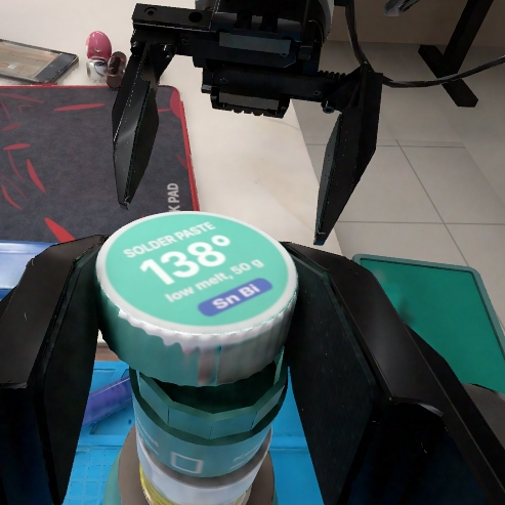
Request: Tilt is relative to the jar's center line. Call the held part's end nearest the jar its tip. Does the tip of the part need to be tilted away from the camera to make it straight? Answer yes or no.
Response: yes

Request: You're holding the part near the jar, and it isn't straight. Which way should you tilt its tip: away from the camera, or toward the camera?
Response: away

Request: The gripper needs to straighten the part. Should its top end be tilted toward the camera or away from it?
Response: toward

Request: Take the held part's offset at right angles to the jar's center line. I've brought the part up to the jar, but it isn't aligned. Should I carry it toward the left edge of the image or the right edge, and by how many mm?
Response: The right edge, 4.8 mm

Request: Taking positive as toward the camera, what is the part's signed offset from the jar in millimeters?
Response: -2.8 mm

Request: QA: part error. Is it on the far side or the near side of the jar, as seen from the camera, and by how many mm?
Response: Far side, 2.8 mm

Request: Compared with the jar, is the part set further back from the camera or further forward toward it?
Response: Further back
